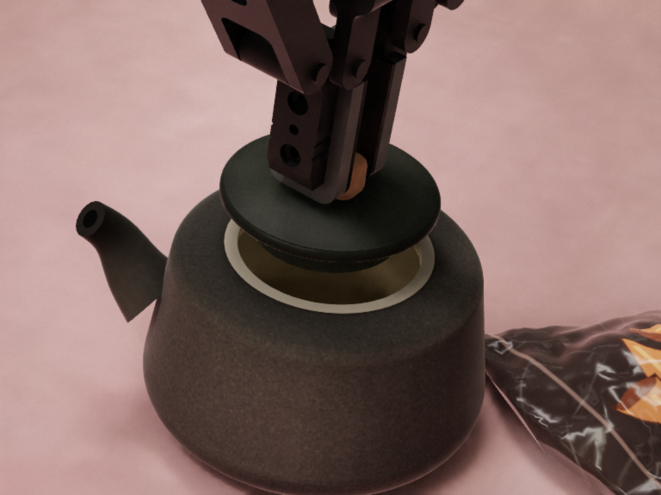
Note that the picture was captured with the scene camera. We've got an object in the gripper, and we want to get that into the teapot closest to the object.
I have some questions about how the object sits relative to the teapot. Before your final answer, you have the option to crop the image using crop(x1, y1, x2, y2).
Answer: crop(130, 130, 480, 480)
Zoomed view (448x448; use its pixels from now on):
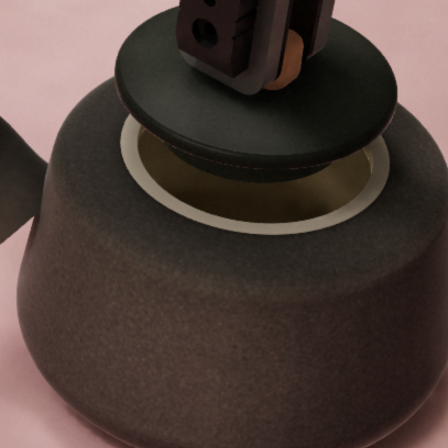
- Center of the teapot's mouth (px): [255, 148]
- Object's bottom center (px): [251, 124]
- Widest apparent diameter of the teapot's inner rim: 236 px
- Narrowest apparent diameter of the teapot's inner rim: 139 px
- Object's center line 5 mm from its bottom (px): [253, 105]
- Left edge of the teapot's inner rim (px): [137, 134]
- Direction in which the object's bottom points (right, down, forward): [-0.10, 0.80, 0.59]
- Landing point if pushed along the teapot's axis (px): [249, 137]

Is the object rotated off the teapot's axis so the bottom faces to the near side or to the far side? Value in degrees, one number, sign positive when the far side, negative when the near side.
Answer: 0

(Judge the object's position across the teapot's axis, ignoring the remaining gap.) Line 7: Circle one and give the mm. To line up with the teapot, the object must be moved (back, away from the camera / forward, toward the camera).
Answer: Forward, toward the camera, 3.7 mm

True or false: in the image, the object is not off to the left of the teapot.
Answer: False
